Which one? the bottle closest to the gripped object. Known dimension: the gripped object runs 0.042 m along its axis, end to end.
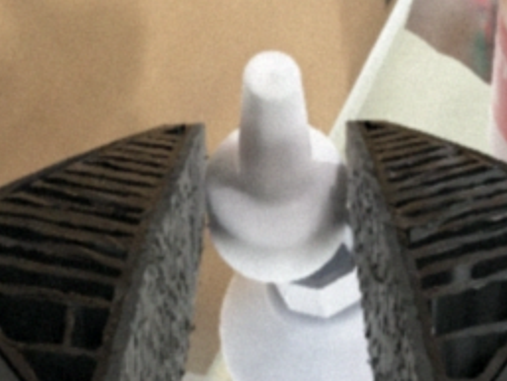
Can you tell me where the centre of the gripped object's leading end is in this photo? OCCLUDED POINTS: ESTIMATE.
[278, 219]

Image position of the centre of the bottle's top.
[314, 242]

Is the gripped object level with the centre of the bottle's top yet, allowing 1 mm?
No

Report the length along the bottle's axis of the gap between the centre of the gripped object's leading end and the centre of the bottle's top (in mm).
5 mm

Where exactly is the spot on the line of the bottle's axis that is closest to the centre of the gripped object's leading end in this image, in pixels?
[311, 228]

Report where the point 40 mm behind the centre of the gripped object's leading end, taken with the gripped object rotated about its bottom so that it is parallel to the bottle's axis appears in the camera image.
[233, 63]

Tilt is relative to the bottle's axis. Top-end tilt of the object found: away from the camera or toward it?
The top end is tilted 5° toward the camera.

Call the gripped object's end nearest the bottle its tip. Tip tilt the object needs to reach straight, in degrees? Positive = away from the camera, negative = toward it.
-5°

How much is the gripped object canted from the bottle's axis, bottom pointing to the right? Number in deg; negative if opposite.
-5

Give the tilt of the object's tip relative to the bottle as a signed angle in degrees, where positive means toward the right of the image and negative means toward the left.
-5°

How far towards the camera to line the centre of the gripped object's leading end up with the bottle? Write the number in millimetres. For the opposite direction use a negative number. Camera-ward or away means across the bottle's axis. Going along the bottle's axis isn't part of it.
3

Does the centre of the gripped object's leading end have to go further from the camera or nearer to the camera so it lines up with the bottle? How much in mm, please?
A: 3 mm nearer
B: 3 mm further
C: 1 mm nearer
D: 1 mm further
A
